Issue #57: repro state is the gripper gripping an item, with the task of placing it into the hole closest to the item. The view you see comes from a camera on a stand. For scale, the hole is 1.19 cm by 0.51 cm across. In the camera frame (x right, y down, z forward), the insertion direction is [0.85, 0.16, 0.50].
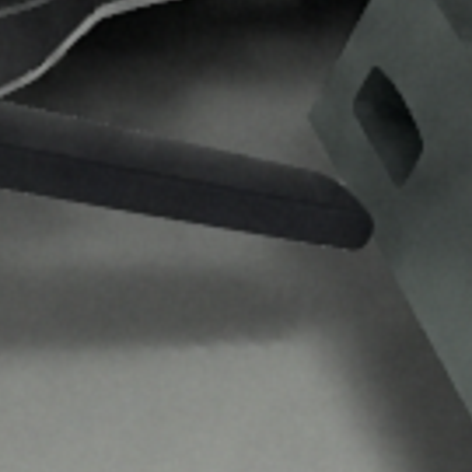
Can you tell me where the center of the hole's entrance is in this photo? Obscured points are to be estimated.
(388, 123)
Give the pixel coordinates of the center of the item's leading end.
(352, 212)
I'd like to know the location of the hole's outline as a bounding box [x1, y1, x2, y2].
[352, 67, 423, 186]
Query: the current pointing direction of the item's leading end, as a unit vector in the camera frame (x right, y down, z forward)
[0.85, 0.16, 0.50]
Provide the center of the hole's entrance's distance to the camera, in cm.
19.9 cm
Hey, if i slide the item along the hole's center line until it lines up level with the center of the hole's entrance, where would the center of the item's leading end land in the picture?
(362, 214)
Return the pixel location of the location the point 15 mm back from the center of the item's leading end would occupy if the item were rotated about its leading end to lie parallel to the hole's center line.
(190, 177)
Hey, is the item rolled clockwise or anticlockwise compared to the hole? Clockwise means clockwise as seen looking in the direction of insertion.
Anticlockwise
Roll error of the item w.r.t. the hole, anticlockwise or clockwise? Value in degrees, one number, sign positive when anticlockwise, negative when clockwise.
14
